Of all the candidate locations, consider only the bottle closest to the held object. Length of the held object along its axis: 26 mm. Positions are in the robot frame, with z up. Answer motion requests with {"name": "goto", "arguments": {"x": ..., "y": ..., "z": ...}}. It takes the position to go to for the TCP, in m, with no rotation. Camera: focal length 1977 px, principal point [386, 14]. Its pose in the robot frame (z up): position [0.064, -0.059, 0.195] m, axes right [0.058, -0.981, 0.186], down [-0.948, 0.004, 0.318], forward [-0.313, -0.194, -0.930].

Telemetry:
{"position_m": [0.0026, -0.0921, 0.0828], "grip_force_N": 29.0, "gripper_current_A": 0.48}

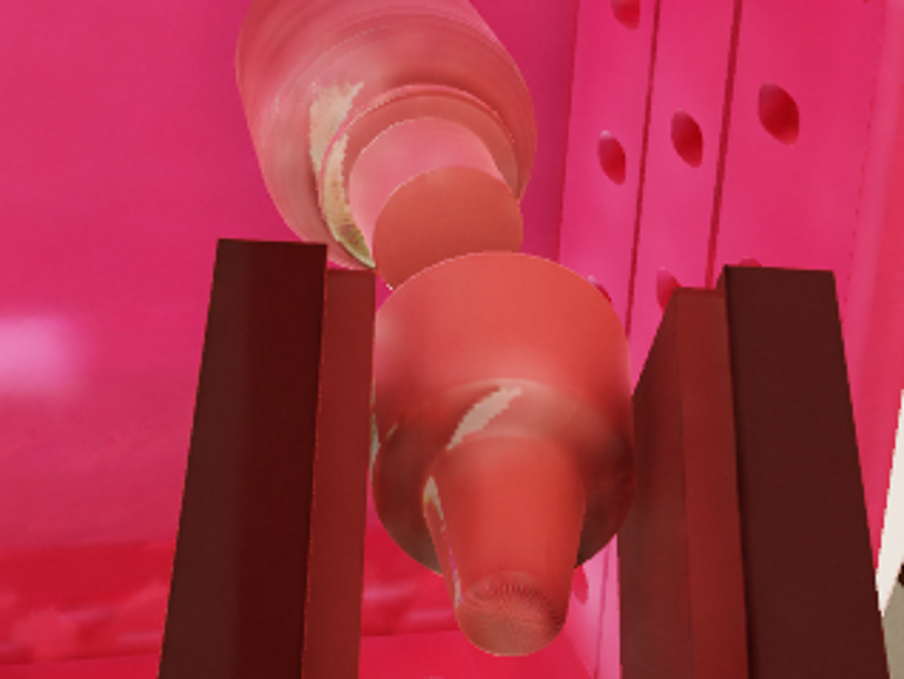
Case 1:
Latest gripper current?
0.48 A
